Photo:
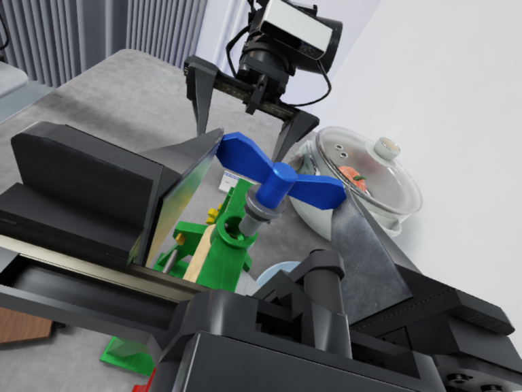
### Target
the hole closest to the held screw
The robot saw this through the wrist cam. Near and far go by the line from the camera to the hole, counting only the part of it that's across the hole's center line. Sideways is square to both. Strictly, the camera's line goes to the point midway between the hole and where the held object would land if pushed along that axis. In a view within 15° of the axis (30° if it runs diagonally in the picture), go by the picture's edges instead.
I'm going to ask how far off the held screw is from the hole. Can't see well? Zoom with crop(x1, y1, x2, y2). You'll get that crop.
crop(180, 170, 310, 300)
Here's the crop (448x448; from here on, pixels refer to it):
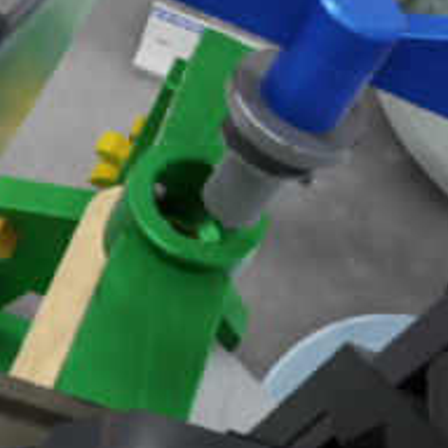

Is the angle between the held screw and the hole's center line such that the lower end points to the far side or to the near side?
near side

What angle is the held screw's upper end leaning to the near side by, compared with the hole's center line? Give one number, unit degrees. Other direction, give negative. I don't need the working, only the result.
-3.8

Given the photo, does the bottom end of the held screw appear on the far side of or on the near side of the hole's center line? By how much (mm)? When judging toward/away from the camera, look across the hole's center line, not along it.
7 mm to the near side

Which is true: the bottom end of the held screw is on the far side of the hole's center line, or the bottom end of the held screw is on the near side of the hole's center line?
near side

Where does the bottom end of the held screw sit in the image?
[229, 206]

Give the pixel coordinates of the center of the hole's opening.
[200, 197]

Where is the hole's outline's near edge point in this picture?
[178, 231]

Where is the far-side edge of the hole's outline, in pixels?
[221, 166]

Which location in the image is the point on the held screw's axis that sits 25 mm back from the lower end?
[286, 119]

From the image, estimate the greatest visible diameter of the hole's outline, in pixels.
99

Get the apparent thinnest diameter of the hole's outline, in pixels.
76

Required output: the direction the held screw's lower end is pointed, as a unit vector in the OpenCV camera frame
[-0.42, 0.67, 0.61]

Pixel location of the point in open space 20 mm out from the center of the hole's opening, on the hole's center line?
[237, 138]

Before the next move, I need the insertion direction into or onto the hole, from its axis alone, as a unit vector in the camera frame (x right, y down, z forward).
[-0.41, 0.64, 0.66]

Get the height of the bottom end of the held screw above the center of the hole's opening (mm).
11

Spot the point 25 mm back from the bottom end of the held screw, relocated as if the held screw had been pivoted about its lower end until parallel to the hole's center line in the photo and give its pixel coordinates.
[283, 125]

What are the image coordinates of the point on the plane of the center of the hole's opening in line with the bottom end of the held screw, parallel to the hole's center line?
[208, 237]
